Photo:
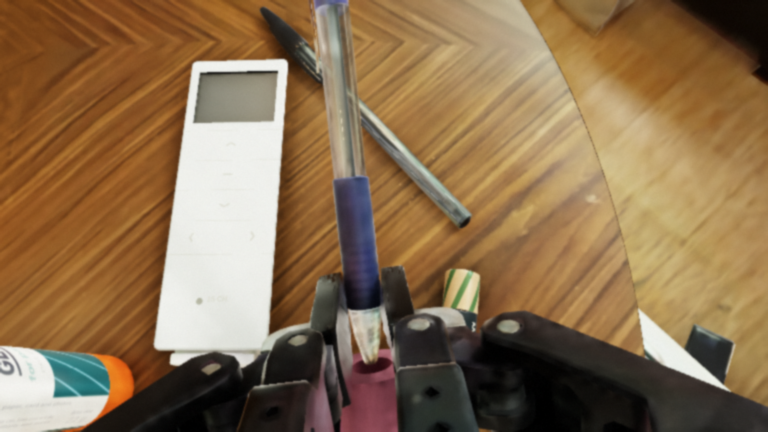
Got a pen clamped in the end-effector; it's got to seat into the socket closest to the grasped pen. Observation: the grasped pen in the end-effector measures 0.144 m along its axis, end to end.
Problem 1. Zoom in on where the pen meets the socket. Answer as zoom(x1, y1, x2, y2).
zoom(280, 210, 470, 400)
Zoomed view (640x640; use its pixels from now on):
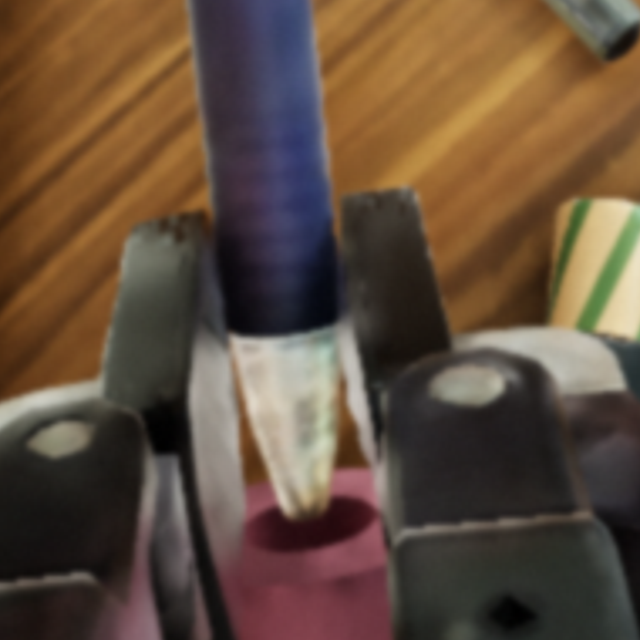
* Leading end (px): (306, 514)

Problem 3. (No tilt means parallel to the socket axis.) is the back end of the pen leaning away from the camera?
no
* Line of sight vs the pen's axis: 65°
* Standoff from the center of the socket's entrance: 0.0 cm
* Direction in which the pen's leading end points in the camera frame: [0.10, 0.98, 0.16]
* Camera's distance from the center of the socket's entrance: 16.4 cm
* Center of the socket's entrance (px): (309, 522)

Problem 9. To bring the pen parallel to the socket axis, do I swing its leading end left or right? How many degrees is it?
1° right

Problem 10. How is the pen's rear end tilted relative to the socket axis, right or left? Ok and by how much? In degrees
1° right
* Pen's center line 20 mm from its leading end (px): (282, 306)
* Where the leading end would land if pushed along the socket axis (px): (306, 516)
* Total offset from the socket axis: 0.2 cm
